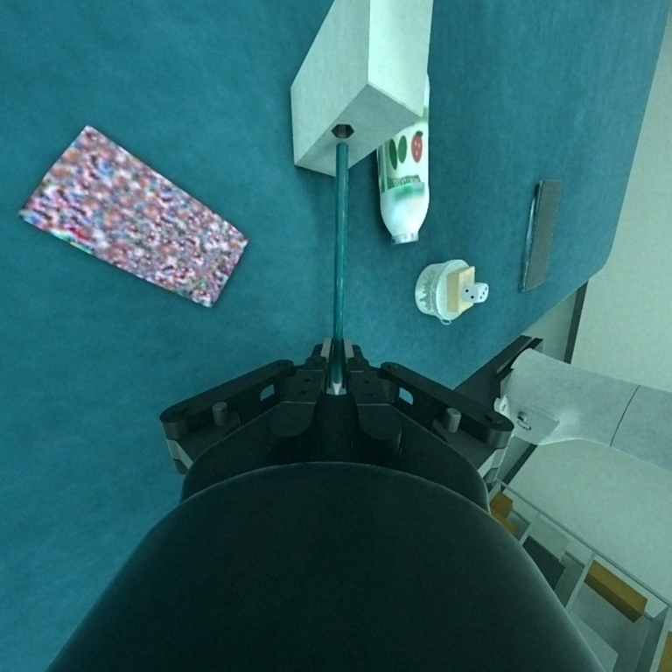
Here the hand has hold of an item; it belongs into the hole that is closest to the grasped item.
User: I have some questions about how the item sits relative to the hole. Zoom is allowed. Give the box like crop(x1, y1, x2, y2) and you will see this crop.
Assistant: crop(300, 110, 400, 210)
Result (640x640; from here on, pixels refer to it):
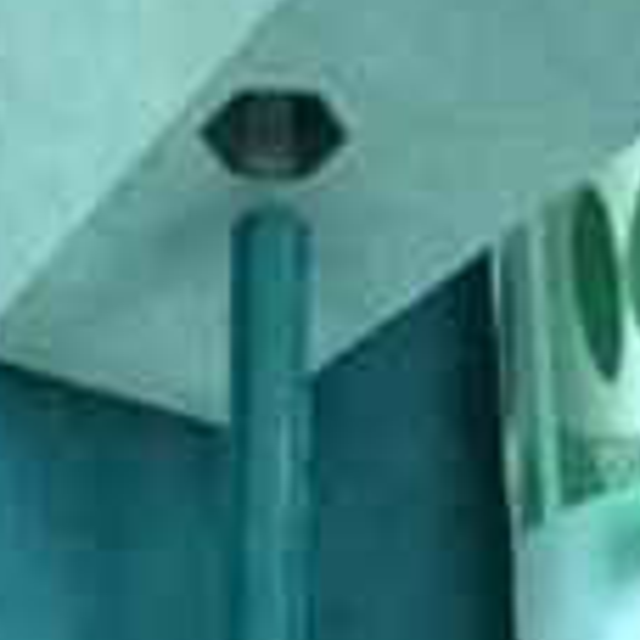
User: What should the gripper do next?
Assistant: Swing the item's back end 2° closer to the camera, pivoting on its leading end. Move the item 5.5 mm closer to the camera. Then push it straight in.
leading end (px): x=271, y=222
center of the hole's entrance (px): x=274, y=135
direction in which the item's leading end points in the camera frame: [0.02, -0.95, -0.31]
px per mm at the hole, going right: 11.7
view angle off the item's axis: 66°
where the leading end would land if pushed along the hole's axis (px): x=271, y=176
